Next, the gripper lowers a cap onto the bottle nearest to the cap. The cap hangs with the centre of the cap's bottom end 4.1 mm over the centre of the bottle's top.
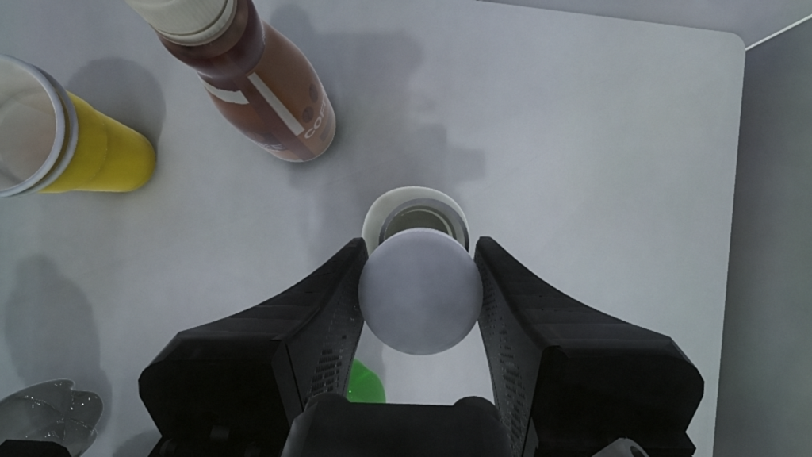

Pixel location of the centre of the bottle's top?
(424, 243)

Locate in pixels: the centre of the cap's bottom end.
(420, 283)

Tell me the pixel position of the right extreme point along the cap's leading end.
(476, 283)

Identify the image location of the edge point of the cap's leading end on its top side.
(420, 227)

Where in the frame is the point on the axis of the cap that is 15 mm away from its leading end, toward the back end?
(420, 292)

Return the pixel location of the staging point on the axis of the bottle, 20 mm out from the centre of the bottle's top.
(431, 246)

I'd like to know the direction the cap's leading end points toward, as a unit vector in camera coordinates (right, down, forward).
[0.06, -0.04, 1.00]

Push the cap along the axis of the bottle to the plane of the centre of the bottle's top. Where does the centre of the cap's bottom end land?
(419, 281)

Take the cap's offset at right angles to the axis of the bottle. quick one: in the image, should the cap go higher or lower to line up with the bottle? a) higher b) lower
a

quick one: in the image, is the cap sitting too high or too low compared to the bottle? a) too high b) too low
b

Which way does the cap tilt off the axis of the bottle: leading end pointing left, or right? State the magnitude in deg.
right, 6 deg

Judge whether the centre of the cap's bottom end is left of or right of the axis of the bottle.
left

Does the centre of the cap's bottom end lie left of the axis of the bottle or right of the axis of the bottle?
left

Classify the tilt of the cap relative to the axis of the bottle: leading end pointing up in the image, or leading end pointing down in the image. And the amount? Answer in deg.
up, 3 deg

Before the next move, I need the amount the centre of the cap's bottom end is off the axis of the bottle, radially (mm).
13.9 mm
